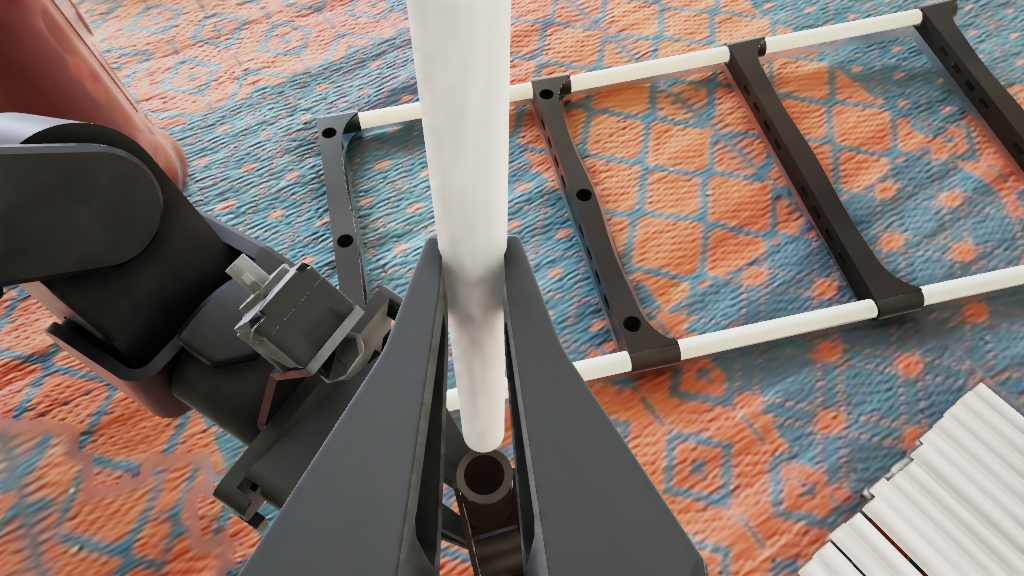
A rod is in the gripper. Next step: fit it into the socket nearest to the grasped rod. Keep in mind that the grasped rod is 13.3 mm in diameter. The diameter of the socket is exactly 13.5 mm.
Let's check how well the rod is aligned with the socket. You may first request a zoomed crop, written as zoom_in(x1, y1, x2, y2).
zoom_in(380, 340, 570, 530)
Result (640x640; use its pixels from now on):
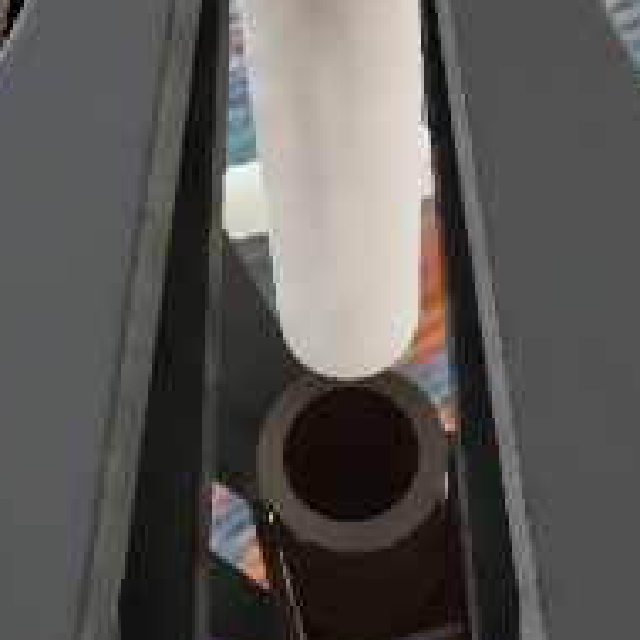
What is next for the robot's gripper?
Move the rod 0.8 mm left and 9.8 mm towards the camera. Then push it straight in.
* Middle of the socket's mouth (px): (351, 454)
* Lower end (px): (348, 311)
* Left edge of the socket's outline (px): (282, 460)
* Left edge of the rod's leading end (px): (279, 317)
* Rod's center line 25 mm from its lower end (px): (343, 212)
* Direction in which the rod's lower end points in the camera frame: [-0.01, 0.52, 0.85]
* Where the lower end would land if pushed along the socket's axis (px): (352, 358)
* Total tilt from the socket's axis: 1°
